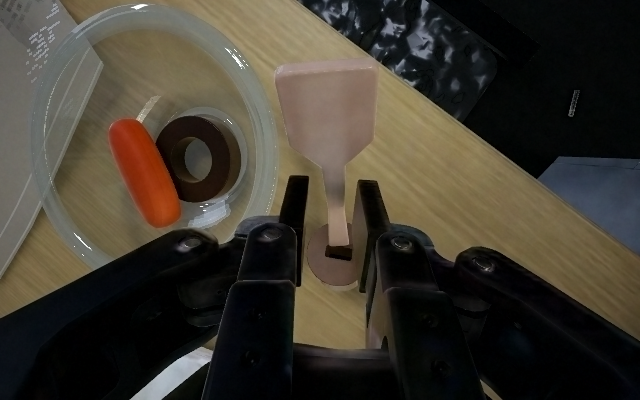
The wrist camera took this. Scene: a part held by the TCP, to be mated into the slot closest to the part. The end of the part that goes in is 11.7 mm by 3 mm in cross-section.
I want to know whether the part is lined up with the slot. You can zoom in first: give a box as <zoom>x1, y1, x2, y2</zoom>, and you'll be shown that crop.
<zoom>290, 200, 390, 300</zoom>
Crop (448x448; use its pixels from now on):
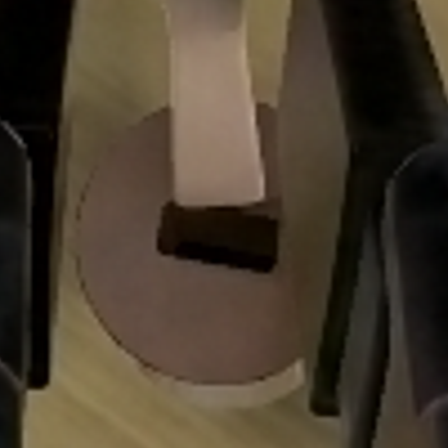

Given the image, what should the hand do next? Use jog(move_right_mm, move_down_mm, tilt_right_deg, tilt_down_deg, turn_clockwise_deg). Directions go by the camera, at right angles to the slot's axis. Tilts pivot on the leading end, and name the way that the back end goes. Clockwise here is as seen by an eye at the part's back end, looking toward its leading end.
jog(-0.3, 4.5, -1, 3, 14)

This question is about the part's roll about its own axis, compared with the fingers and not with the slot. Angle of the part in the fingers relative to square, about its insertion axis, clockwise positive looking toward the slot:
-6°

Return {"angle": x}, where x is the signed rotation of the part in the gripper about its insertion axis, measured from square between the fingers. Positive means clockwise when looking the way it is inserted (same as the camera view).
{"angle": -6}

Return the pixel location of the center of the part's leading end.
(219, 196)

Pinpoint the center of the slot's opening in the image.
(218, 236)

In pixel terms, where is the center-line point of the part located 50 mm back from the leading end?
(210, 74)

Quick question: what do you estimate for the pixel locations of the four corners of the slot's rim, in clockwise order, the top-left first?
(163, 199), (283, 219), (274, 274), (154, 253)

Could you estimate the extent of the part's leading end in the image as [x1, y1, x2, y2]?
[177, 182, 261, 209]

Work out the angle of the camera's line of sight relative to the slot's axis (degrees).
10°

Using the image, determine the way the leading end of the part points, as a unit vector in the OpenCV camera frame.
[0.07, 0.36, 0.93]

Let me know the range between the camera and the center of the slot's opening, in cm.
21.6 cm

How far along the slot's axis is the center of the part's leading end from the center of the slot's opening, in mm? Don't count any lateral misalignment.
Hard to tell when looking along the axis: roughly 0 to 8 mm. A look from the side would settle it.

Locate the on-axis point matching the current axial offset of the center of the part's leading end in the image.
(217, 230)

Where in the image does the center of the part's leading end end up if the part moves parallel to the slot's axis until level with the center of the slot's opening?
(220, 203)
